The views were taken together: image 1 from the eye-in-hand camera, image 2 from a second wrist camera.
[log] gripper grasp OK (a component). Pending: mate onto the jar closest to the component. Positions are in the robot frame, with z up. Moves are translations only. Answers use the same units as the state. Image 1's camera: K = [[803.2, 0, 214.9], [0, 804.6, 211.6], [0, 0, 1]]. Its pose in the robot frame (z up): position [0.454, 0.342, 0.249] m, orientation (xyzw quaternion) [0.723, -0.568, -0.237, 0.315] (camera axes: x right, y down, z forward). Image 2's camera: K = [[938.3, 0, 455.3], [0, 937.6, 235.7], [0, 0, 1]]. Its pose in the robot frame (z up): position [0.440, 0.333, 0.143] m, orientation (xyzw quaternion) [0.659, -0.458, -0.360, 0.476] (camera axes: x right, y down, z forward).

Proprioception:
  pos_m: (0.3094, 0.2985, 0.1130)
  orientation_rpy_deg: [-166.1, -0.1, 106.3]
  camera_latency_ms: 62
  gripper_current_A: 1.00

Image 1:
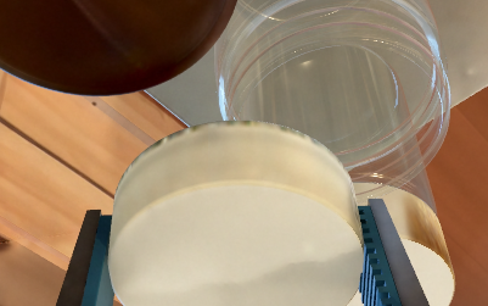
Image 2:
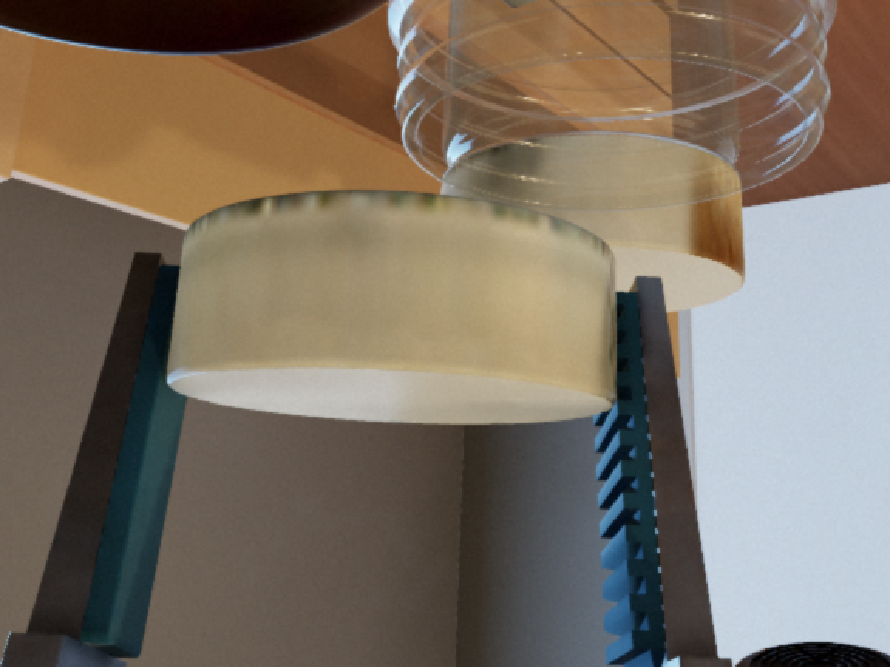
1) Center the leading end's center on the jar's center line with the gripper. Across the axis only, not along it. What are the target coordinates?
(0.3306, 0.2765, 0.1130)
